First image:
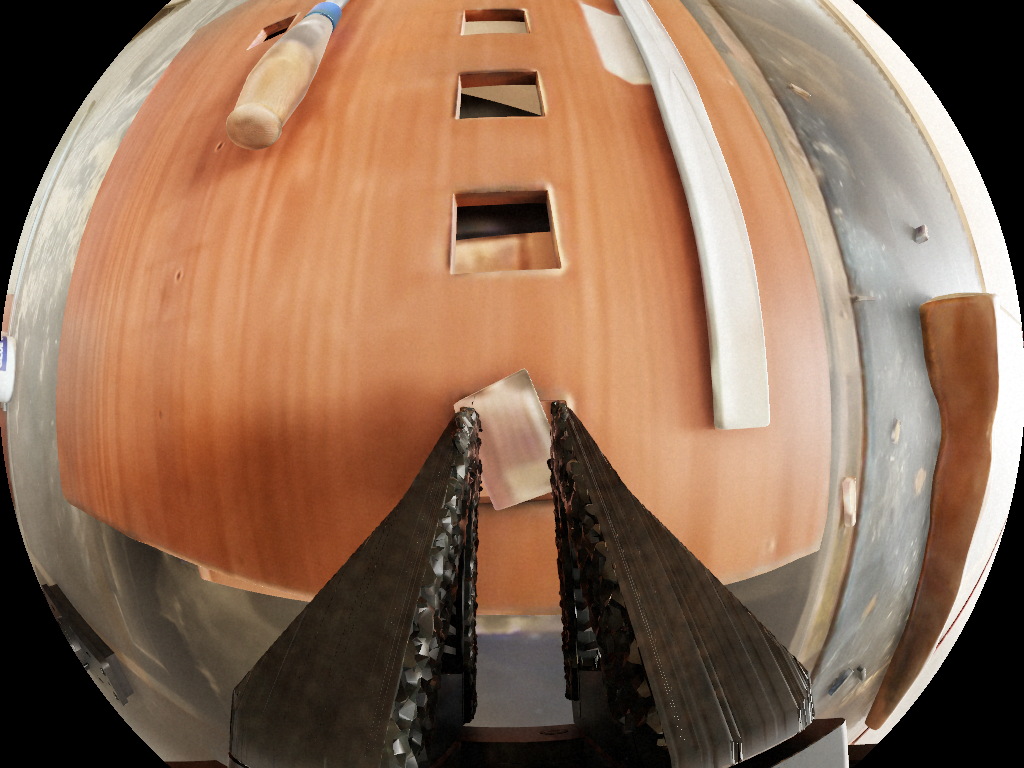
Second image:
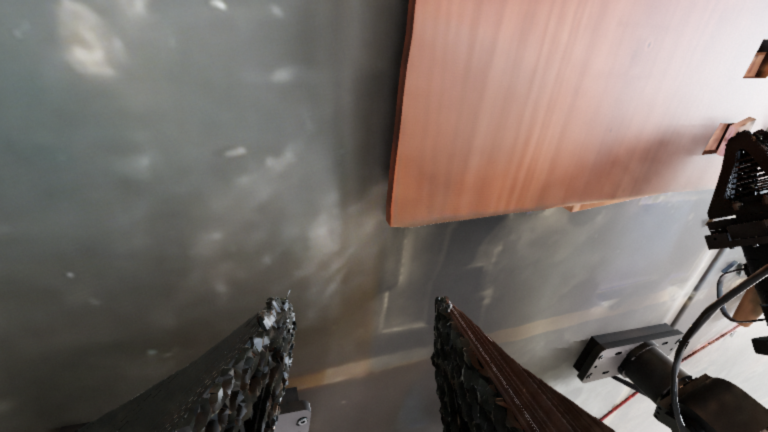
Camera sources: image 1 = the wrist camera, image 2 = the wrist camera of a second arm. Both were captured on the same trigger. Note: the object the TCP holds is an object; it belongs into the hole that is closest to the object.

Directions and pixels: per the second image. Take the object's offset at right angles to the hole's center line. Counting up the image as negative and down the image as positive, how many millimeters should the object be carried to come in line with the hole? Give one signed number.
+4.4 mm
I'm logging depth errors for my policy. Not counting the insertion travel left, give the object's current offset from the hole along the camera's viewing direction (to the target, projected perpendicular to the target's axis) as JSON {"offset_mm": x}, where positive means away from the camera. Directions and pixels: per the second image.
{"offset_mm": -0.9}
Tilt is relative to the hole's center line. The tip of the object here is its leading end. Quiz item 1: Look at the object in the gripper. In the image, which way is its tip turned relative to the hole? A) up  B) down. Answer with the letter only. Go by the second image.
A
